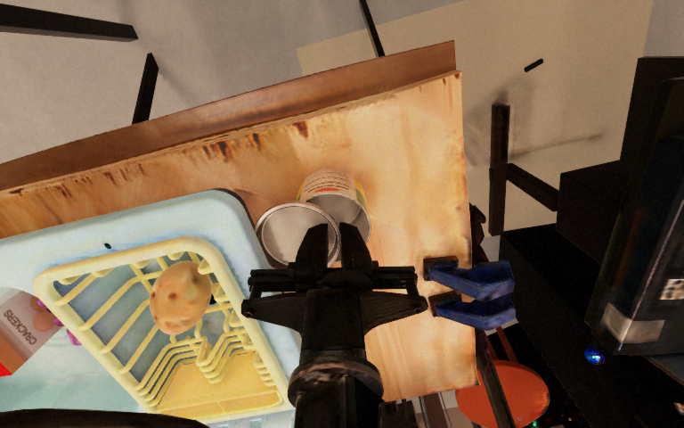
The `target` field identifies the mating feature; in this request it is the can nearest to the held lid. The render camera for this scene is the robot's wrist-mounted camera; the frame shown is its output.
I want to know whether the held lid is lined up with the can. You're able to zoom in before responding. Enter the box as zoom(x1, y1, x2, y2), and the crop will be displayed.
zoom(150, 90, 400, 340)
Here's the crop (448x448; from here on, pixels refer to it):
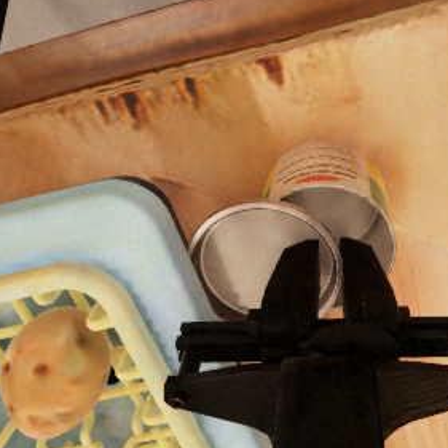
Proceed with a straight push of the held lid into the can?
No. Move the held lid 22.6 mm to the right and 5.6 mm toward the viewer. Then slide it straight in.
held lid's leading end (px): [267, 261]
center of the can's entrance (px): [324, 250]
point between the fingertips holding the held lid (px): [330, 261]
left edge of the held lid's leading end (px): [199, 254]
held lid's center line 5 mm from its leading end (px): [265, 268]
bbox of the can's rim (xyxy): [254, 186, 393, 308]
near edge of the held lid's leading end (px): [272, 200]
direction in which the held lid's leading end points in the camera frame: [-0.02, -0.44, 0.90]
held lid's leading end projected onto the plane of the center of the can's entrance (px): [268, 256]
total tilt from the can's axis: 1°
